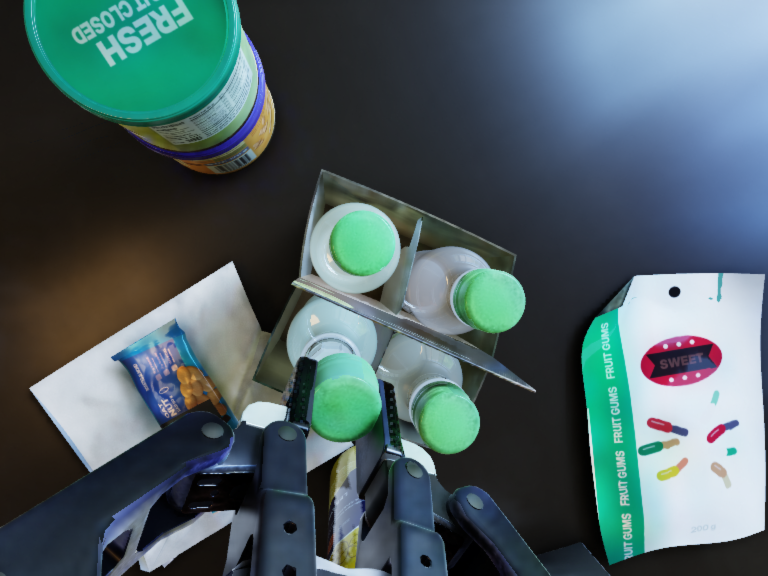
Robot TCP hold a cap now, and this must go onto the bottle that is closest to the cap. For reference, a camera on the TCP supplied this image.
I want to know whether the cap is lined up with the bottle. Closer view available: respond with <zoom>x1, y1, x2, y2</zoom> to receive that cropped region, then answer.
<zoom>270, 310, 400, 440</zoom>
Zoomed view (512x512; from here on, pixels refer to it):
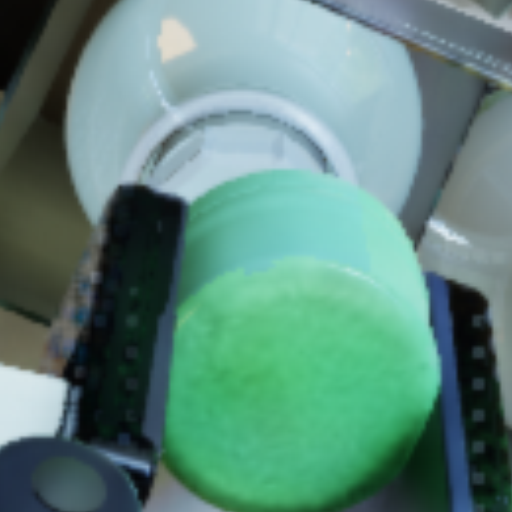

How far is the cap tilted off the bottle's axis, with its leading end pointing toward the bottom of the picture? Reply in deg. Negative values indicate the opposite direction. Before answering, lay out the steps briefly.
Leading end at [281, 298]
10 mm back along its center line: [287, 352]
If it were straight, that would be at [282, 329]
The difference has a component of 23.5 px toward the bottom of the picture
At about 11.38 px/mm, that's 23.5 / 11.38 = 2.1 mm
Its tail end leans asin(2.1 / 10) = 12° that way, so its leading end points toward the top of the picture
So: -12

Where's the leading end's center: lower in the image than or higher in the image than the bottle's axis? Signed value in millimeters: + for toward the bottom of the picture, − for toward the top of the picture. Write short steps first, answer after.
Leading end at [281, 298], bottle at [234, 251]
Gap along the axis ≈ 12.2 mm
Pushed straight on, it lands at [281, 264]
Its miss has a component of 14.5 px toward the bottom of the picture
Scale that way ≈ 10.02 px/mm
Offset = 14.5 / 10.02 = 1.4 mm
So: 1.4

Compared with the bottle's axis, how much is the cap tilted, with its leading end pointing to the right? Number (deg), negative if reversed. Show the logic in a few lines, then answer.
Leading end at [281, 298]
10 mm back along its center line: [287, 352]
If it were straight, that would be at [282, 329]
The difference has a component of 5.2 px to the right
At about 11.61 px/mm, that's 5.2 / 11.61 = 0.4 mm
Its tail end leans asin(0.4 / 10) = 2° that way, so its leading end points to the left
So: -2

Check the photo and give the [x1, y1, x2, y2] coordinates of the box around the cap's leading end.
[140, 168, 419, 423]

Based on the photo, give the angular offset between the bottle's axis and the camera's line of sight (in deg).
14

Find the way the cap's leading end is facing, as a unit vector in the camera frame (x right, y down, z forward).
[-0.14, -0.26, 0.95]

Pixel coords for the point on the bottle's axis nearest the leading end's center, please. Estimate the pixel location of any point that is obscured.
[232, 283]

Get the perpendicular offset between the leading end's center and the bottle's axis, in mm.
4.7
